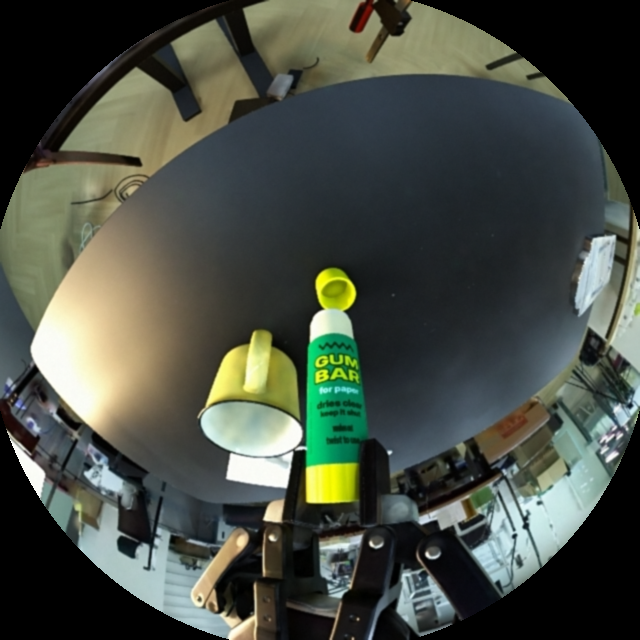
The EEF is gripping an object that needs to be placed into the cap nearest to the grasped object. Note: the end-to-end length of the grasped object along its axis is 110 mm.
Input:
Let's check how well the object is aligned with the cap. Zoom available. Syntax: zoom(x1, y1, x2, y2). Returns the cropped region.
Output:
zoom(200, 230, 460, 490)
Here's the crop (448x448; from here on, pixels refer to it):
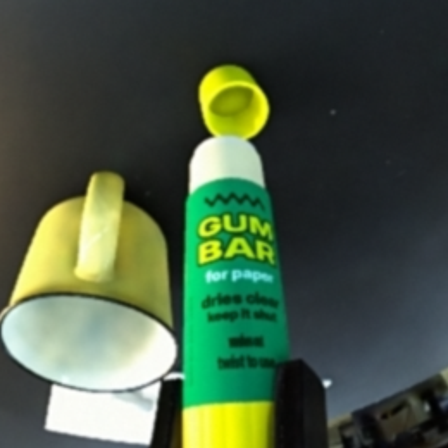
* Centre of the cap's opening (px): (236, 112)
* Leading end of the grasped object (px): (225, 157)
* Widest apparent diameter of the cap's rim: 58 px
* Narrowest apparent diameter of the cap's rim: 52 px
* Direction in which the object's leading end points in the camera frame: [-0.01, -0.71, 0.70]
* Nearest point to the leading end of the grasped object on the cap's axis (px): (251, 147)
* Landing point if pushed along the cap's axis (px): (214, 120)
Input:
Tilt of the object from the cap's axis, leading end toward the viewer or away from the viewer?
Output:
Toward
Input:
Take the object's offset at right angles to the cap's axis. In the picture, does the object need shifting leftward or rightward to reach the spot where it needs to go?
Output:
It needs shifting rightward.
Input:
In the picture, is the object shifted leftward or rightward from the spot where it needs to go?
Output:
It's shifted leftward.
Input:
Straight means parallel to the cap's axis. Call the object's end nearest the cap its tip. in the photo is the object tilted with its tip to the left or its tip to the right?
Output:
right
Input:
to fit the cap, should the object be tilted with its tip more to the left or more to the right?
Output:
left
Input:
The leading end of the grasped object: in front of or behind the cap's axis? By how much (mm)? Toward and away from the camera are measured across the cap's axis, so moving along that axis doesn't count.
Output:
Behind, 0.2 mm
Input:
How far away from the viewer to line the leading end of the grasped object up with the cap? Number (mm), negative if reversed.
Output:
-0.2
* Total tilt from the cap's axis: 17 deg
